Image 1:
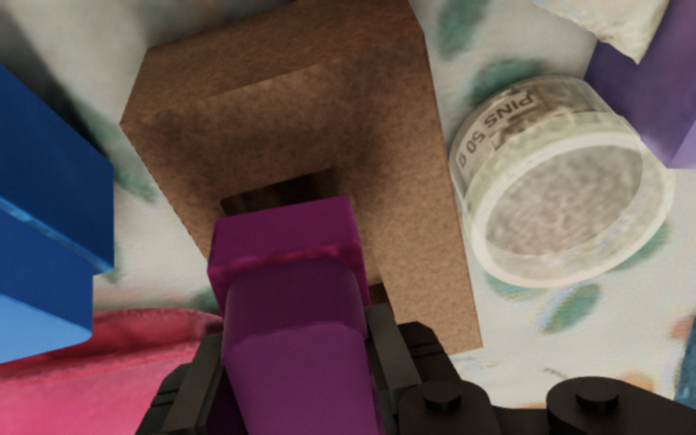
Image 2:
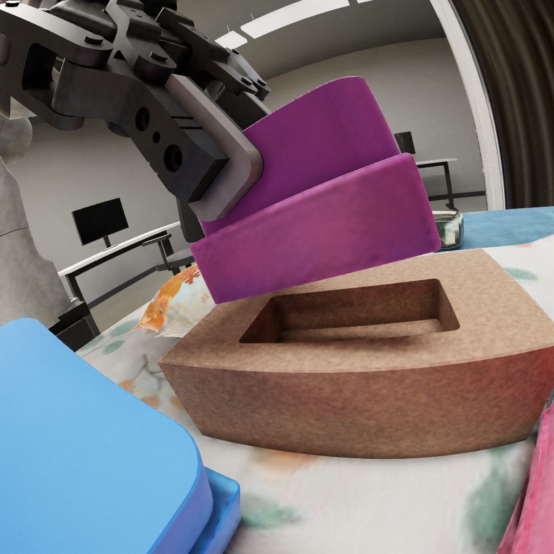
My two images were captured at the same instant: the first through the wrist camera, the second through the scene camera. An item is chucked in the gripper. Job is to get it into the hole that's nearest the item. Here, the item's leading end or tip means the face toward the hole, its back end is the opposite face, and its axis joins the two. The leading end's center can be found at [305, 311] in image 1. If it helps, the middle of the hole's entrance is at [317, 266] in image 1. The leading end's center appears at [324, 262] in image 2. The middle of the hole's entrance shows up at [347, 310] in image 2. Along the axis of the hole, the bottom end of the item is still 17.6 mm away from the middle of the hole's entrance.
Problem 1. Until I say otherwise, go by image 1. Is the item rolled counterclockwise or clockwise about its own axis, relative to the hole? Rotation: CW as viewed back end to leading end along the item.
clockwise
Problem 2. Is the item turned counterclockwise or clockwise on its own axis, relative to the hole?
clockwise
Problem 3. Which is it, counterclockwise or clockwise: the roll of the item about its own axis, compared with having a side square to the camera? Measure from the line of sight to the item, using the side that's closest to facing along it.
counterclockwise
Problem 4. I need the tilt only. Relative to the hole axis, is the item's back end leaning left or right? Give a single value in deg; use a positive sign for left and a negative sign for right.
-1
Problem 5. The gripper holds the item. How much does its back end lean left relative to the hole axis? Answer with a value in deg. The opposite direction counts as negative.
-1
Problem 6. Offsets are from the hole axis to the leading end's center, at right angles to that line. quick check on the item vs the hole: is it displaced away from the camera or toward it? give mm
toward the camera, 2.3 mm
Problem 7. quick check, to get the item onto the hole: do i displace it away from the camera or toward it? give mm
away from the camera, 2.3 mm
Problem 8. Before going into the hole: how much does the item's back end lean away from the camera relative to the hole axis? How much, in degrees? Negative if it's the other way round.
-10
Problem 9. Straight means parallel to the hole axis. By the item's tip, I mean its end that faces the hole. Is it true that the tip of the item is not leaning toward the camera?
Yes
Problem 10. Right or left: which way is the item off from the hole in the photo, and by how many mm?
Left, 4.1 mm
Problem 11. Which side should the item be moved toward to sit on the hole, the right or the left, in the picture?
right
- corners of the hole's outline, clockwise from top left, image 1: [217, 199], [341, 164], [396, 319], [299, 344]
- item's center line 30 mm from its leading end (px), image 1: [313, 404]
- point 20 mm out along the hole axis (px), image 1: [322, 323]
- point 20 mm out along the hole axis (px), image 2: [336, 248]
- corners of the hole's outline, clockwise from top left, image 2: [272, 296], [438, 277], [461, 329], [236, 343]
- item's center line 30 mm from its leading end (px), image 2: [283, 161]
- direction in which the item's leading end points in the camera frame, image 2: [0.38, 0.90, 0.19]
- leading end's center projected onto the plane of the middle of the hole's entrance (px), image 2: [335, 316]
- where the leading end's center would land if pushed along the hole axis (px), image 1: [302, 262]
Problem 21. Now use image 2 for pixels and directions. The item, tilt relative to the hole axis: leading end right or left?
right
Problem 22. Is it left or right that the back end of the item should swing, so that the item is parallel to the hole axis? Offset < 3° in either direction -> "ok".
right
